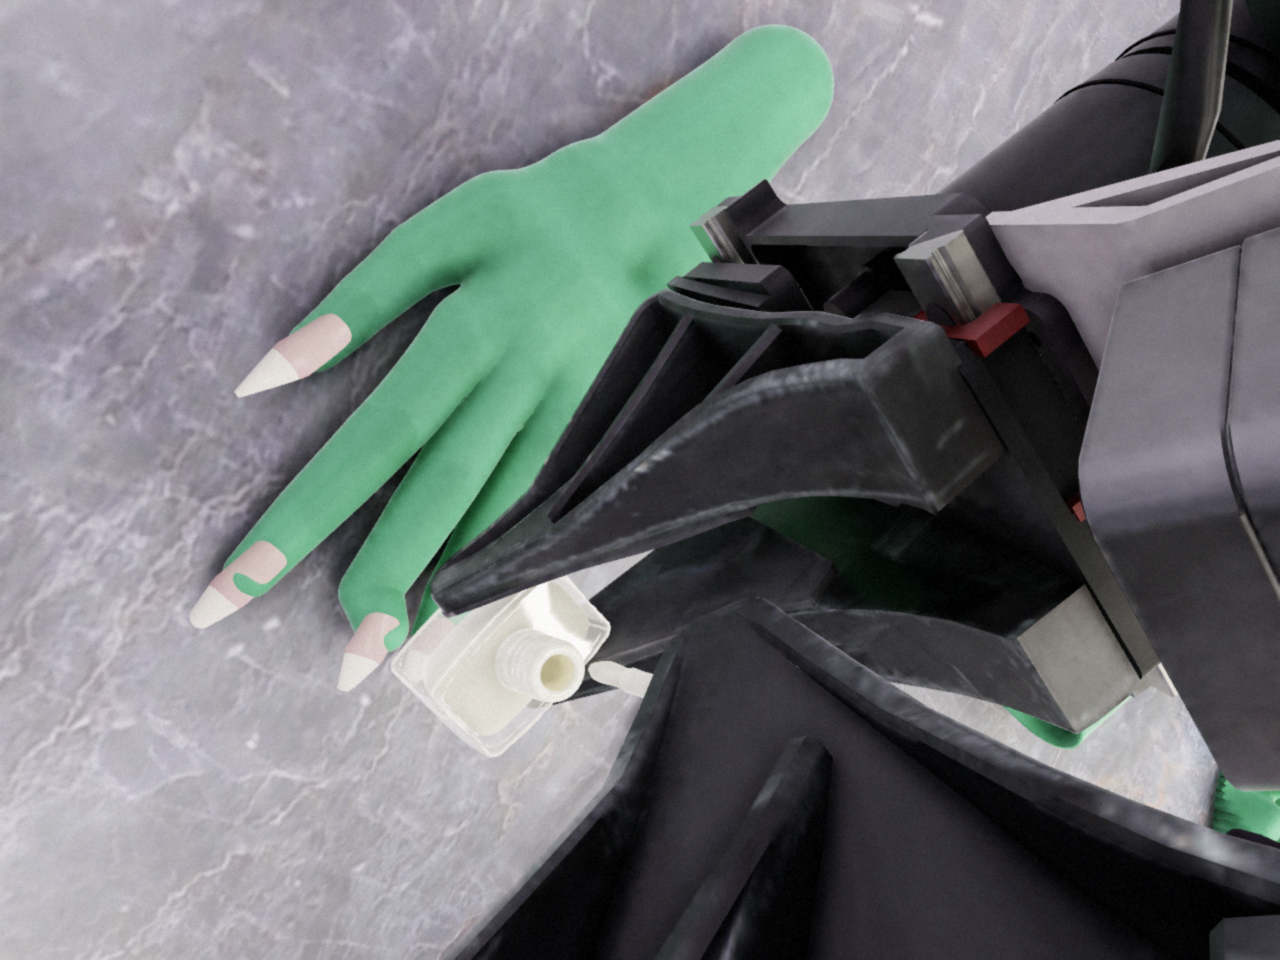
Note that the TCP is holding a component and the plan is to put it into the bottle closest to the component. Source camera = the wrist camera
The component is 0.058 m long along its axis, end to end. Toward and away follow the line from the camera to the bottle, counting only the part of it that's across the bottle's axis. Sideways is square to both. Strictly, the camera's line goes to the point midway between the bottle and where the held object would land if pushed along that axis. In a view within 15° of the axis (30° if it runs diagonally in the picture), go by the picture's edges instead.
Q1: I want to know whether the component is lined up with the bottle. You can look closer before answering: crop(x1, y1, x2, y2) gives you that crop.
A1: crop(410, 510, 670, 770)
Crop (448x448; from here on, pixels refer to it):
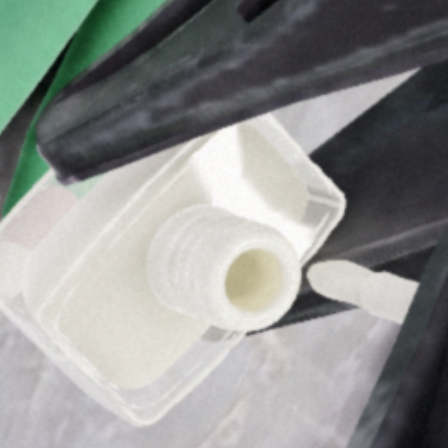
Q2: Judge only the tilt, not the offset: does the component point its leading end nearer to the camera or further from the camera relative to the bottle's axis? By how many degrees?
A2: 1 degree nearer
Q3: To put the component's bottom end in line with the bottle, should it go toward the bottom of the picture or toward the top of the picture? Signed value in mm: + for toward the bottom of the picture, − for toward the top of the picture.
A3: +2.5
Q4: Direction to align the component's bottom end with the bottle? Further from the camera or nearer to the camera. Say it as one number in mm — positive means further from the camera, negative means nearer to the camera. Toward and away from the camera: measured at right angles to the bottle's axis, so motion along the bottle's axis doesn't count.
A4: +8.6
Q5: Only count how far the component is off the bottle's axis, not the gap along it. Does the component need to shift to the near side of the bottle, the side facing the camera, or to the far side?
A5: far
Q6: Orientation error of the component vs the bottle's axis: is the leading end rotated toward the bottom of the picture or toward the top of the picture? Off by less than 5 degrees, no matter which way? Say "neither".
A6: neither
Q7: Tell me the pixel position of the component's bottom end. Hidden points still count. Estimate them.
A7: [318, 272]
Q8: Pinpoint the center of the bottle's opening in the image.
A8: [255, 280]
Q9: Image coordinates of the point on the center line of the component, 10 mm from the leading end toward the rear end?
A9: [376, 292]
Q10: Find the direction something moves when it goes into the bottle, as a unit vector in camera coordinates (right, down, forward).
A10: [-0.52, 0.00, 0.86]
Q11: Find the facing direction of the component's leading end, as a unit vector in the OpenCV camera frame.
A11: [-0.53, -0.02, 0.85]
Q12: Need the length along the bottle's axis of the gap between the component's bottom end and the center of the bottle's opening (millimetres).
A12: 26.8
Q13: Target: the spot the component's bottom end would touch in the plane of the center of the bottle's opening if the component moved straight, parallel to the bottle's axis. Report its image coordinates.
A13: [193, 234]
